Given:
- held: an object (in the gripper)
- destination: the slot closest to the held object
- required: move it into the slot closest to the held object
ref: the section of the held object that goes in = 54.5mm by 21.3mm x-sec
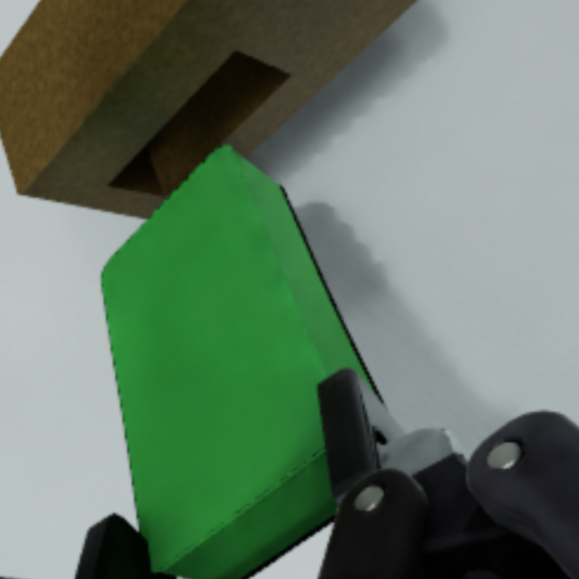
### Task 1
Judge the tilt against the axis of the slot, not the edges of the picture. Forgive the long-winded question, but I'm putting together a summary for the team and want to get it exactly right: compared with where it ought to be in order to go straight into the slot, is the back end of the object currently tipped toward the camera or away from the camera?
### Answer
Toward
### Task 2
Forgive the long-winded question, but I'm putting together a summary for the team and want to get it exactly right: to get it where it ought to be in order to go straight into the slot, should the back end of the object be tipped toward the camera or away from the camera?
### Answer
Away
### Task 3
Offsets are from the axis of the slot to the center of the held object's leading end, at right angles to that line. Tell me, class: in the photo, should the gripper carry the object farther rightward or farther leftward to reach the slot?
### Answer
It should carry it farther rightward.
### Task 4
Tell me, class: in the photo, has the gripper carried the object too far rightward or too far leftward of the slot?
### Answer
It has carried it too far leftward.
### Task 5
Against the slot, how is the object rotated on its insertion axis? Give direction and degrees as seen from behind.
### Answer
Clockwise 7°
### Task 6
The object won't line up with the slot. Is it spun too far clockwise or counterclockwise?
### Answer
It's spun 7° too far clockwise.
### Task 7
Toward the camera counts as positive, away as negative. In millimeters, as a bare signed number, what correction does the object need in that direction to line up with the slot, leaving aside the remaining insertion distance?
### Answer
12
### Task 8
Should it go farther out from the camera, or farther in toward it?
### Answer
Farther in toward the camera, 12 mm.
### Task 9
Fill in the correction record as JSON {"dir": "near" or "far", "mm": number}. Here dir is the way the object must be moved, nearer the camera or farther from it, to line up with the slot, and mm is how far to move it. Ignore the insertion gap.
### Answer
{"dir": "near", "mm": 12}
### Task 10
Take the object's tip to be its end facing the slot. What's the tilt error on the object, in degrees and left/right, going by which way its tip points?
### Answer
2° right
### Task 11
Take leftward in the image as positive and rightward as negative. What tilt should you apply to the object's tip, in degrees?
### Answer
2°
